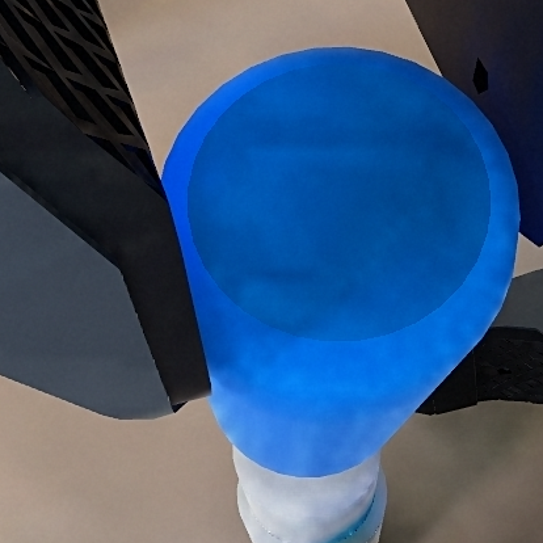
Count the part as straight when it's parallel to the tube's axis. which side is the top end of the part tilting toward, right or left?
right
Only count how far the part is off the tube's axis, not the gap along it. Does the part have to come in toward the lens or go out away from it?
in
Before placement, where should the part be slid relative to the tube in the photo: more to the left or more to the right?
It should be slid more to the left.
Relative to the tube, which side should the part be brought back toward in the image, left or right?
Left
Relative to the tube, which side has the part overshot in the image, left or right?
Right
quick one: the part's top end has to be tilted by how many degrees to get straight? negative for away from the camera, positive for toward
-17°
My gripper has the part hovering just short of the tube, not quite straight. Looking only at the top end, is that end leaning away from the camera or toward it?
Toward the camera.
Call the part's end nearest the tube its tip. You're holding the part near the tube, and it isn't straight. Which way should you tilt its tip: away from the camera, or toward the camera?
toward
